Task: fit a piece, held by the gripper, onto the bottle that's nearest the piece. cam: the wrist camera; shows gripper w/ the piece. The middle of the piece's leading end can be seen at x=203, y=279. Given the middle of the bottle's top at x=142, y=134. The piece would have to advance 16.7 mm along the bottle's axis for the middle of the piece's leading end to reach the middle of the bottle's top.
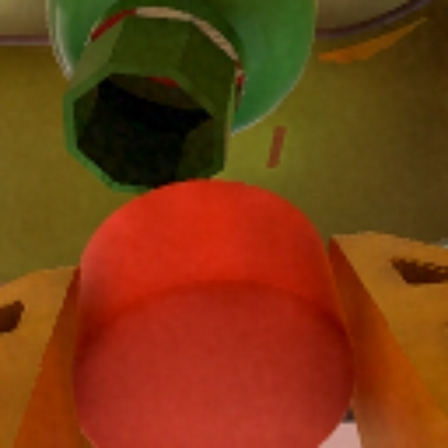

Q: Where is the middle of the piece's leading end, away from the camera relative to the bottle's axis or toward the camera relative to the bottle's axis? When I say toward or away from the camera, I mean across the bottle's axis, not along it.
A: away
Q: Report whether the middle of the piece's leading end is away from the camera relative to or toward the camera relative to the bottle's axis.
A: away
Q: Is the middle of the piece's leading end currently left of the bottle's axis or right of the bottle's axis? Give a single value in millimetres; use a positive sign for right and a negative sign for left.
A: 10.9
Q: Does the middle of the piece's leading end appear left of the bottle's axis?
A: no
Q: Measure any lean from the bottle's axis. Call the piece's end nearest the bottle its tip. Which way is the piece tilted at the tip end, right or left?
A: Left
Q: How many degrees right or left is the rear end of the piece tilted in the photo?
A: 11° right.
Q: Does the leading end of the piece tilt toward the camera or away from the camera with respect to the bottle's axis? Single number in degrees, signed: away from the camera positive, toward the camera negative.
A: 8
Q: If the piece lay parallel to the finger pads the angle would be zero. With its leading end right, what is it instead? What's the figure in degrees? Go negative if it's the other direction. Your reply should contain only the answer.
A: 0
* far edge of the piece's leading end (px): x=182, y=370
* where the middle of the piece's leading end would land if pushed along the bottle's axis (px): x=222, y=172
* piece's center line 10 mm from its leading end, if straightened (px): x=189, y=360
